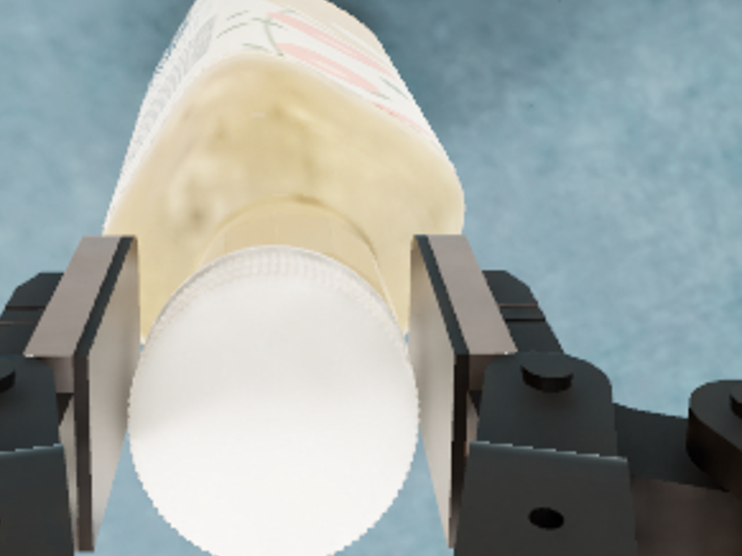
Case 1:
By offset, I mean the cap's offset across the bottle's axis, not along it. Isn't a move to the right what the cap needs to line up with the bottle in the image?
Yes

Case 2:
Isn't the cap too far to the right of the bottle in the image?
No

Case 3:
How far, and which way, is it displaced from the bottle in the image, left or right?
3.0 mm left

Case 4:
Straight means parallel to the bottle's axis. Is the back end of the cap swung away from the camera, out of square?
No

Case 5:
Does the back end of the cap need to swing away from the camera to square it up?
Yes
